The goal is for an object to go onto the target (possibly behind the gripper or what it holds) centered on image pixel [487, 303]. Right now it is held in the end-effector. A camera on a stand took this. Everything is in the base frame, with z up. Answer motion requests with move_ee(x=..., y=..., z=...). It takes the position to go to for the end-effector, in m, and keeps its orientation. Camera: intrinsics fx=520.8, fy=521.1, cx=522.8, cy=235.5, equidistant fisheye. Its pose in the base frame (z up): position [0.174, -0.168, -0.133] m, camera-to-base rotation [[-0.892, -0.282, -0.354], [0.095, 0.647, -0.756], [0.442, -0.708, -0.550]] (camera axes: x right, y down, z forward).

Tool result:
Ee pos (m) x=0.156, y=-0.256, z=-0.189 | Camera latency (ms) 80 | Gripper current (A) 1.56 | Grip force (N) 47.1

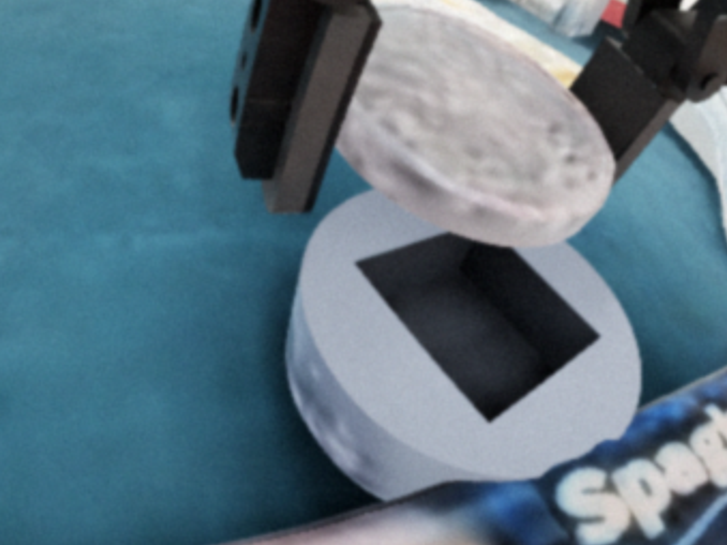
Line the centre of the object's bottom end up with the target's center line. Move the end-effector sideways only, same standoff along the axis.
move_ee(x=0.147, y=-0.223, z=-0.189)
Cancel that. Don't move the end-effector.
move_ee(x=0.156, y=-0.256, z=-0.189)
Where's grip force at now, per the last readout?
47.1 N
